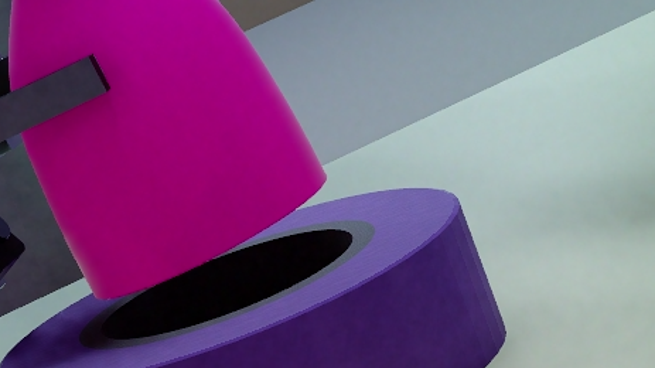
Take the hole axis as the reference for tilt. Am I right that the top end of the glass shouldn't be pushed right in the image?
No
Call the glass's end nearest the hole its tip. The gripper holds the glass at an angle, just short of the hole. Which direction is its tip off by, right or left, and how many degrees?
Right, 6 degrees
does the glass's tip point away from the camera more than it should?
no
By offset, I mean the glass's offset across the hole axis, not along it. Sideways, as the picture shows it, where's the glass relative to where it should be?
Too far right
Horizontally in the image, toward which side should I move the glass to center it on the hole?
The left.
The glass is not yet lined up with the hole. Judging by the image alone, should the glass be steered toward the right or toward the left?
Toward the left
